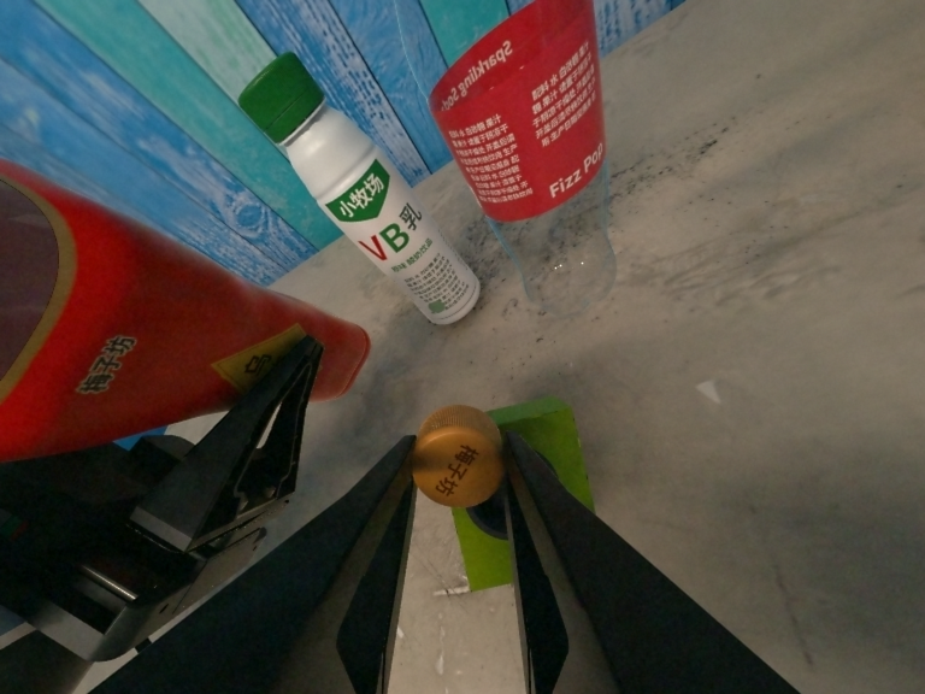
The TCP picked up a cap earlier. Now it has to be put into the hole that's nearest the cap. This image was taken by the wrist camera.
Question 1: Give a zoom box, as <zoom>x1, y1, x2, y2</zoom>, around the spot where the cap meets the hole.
<zoom>310, 240, 610, 540</zoom>
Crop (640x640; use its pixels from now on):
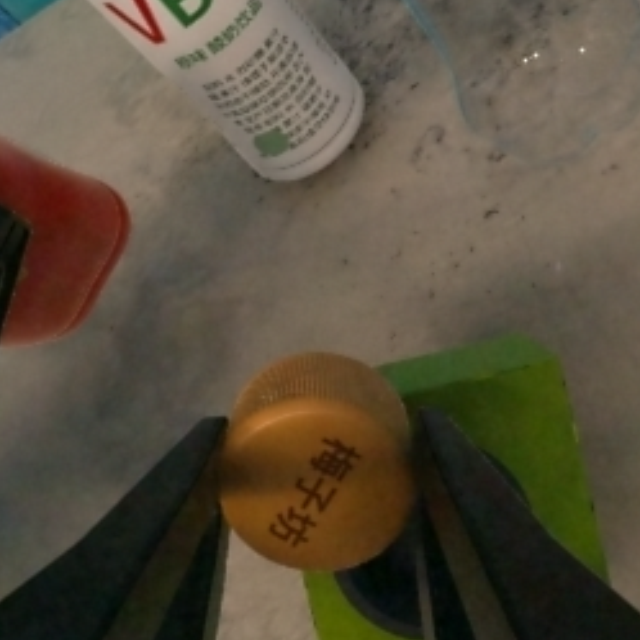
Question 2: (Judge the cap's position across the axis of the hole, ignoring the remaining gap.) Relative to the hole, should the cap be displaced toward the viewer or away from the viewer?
Away from the viewer
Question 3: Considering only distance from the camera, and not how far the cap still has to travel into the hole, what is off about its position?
It is too close to the camera
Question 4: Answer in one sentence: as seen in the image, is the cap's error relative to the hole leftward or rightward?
Its error is leftward.
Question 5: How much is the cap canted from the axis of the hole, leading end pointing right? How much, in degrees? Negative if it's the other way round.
3
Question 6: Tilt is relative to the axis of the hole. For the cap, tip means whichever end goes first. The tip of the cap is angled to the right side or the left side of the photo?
It is angled to the right side.
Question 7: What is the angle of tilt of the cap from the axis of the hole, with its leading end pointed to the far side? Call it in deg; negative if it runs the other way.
-13
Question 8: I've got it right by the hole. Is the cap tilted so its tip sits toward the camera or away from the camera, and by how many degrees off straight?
Tip toward the camera, 13°
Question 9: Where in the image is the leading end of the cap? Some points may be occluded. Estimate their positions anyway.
(319, 432)
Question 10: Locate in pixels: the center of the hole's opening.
(431, 539)
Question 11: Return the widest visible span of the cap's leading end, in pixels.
178
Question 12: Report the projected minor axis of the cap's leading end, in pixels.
156
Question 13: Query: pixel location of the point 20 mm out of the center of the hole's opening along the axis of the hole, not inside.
(453, 612)
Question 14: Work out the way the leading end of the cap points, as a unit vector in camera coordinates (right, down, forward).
[0.02, -0.25, 0.97]
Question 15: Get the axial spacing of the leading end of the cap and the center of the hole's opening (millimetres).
8
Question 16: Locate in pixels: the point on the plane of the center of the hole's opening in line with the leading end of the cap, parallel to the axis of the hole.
(320, 417)
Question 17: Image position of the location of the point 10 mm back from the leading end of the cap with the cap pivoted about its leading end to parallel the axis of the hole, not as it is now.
(317, 456)
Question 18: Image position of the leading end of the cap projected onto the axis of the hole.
(438, 564)
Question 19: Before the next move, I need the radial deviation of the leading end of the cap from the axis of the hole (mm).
30
